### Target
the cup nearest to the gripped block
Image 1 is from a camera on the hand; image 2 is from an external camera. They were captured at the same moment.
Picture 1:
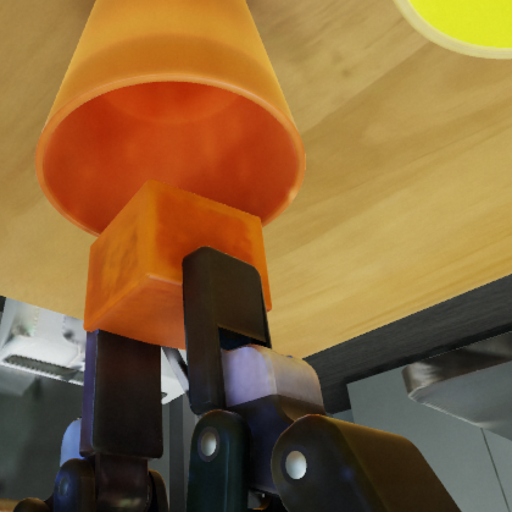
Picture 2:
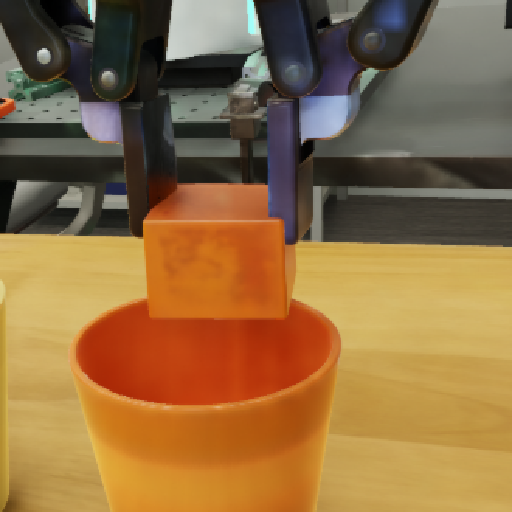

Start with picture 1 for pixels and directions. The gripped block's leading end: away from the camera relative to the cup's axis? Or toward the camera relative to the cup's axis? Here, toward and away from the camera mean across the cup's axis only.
Away
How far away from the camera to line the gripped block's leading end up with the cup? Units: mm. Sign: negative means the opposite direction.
-8
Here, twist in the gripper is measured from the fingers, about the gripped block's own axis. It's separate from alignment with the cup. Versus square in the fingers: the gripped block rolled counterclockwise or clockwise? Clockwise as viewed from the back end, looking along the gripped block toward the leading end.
Counterclockwise
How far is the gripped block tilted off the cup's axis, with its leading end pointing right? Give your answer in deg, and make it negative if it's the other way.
-1
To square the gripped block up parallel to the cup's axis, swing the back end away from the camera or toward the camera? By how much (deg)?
1° toward
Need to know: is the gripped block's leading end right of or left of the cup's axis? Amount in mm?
0 mm
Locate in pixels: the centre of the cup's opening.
[170, 179]
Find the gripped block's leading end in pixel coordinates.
[172, 231]
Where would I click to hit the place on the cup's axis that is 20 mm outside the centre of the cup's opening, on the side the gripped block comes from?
[171, 237]
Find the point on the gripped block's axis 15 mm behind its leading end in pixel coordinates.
[174, 277]
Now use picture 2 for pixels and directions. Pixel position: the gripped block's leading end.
[226, 294]
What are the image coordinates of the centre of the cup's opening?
[202, 341]
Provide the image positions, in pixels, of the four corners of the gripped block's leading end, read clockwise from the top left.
[172, 272], [296, 272], [289, 320], [148, 319]
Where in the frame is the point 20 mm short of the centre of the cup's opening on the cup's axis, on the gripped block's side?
[197, 276]
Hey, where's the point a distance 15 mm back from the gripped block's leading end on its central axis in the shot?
[223, 244]
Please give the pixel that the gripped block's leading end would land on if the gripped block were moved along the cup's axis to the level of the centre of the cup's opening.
[228, 334]
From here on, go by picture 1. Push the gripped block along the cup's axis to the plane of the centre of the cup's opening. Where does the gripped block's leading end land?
[172, 197]
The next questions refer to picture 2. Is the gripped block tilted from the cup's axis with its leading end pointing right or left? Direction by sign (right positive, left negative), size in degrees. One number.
0
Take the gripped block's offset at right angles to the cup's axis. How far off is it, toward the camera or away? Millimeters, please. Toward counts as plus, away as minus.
-4 mm
